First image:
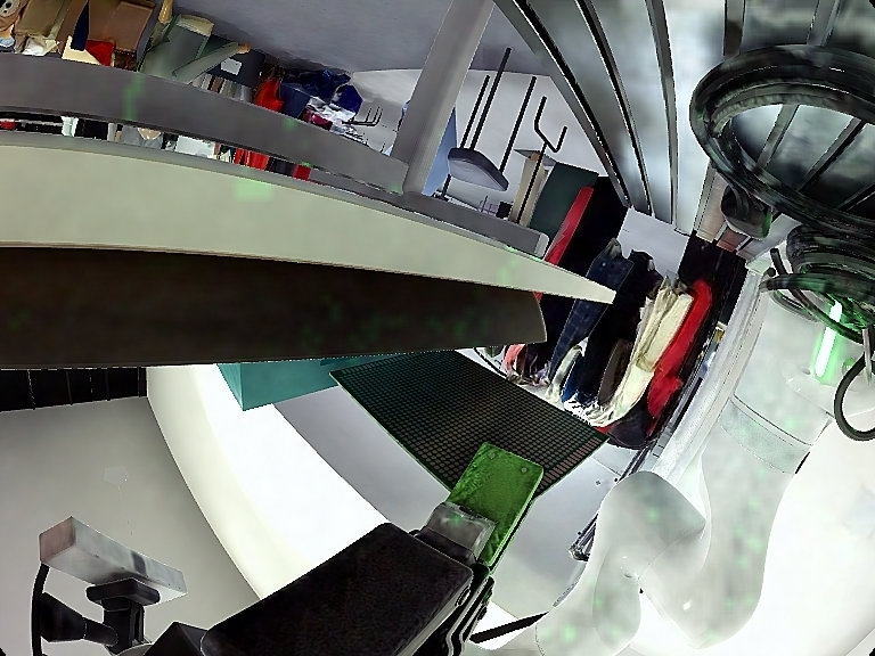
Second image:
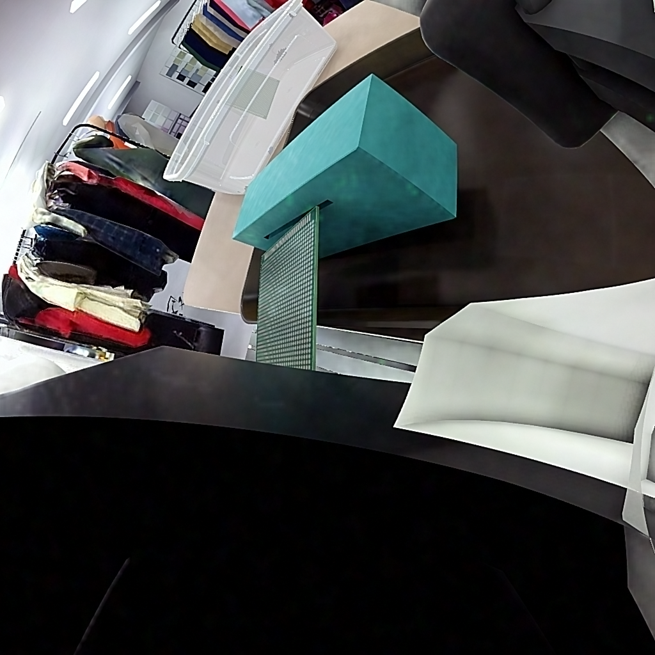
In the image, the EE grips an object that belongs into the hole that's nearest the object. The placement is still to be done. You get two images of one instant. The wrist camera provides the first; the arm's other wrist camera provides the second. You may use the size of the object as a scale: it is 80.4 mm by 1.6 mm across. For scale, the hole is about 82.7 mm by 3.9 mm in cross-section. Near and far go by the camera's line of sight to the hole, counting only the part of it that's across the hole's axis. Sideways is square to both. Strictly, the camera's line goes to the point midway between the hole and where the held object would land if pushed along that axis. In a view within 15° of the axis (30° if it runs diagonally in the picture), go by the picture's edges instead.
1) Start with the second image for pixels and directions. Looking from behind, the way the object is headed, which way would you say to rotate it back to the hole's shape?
Clockwise.
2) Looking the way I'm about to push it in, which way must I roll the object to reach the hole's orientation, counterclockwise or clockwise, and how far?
Clockwise, 4°.
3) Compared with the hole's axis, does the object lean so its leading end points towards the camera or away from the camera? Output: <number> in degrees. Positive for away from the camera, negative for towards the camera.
4
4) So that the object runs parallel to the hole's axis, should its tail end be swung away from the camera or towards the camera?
Away
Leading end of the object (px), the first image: (392, 358)
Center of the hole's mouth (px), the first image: (380, 349)
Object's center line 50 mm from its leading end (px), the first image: (447, 398)
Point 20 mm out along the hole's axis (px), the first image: (402, 365)
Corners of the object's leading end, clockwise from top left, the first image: (329, 372), (444, 344), (444, 346), (329, 374)
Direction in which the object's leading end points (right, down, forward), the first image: [-0.63, -0.33, 0.70]
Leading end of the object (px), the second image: (285, 235)
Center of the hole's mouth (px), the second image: (292, 222)
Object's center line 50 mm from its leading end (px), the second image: (281, 313)
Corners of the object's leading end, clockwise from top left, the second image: (261, 256), (316, 205), (319, 206), (263, 256)
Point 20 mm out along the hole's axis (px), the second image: (285, 251)
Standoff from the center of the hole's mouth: 9 mm
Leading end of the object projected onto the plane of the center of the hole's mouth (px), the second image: (288, 222)
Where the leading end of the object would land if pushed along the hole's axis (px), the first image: (382, 351)
